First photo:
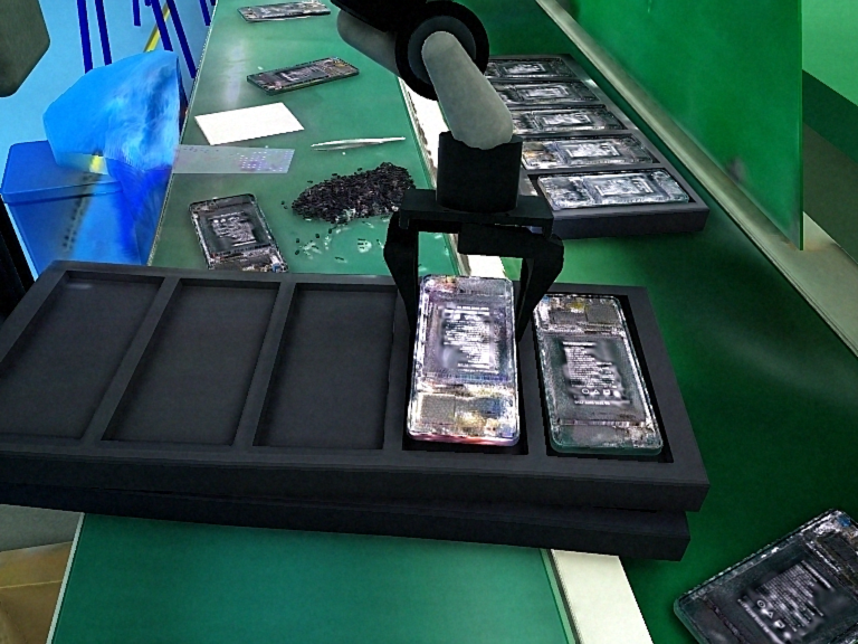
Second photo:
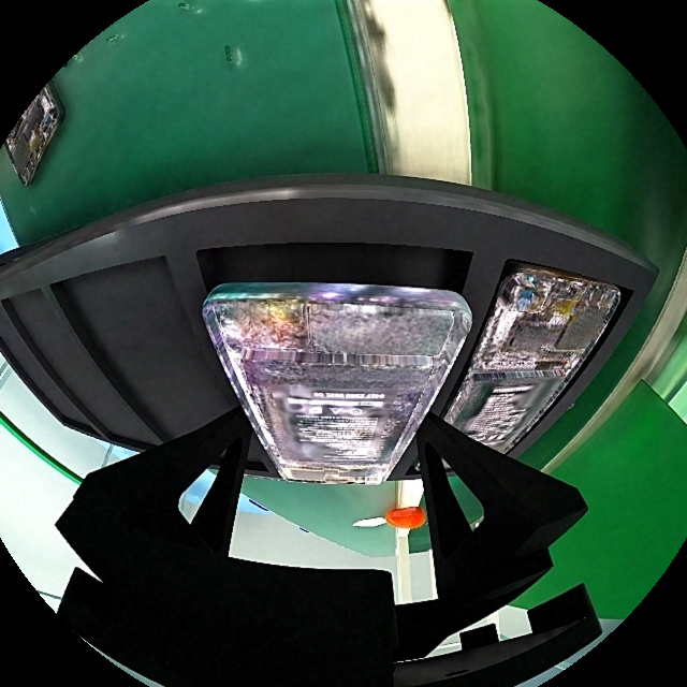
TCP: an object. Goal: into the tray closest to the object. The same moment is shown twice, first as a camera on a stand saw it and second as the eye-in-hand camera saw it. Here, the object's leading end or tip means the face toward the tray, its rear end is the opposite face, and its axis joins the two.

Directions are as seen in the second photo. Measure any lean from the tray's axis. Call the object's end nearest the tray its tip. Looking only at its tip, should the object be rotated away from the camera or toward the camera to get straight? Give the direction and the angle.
Away from the camera, 3°
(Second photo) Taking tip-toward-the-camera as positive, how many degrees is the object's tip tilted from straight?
3 degrees
